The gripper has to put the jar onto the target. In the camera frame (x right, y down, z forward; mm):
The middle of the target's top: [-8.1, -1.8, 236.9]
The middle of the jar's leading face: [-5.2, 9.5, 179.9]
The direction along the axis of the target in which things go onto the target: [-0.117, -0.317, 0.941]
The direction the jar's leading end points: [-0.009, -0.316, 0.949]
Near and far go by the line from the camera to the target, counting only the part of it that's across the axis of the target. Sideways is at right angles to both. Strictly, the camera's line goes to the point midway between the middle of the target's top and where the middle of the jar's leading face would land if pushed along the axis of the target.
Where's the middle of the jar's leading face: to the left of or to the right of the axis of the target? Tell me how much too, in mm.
2 mm left

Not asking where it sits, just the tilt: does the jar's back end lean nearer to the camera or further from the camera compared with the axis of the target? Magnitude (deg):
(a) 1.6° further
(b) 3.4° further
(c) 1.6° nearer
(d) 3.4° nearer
c

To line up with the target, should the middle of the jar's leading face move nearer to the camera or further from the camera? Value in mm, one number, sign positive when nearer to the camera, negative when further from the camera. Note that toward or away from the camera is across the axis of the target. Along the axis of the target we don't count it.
-8

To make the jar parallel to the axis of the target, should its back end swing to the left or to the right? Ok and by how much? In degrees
6.0° right
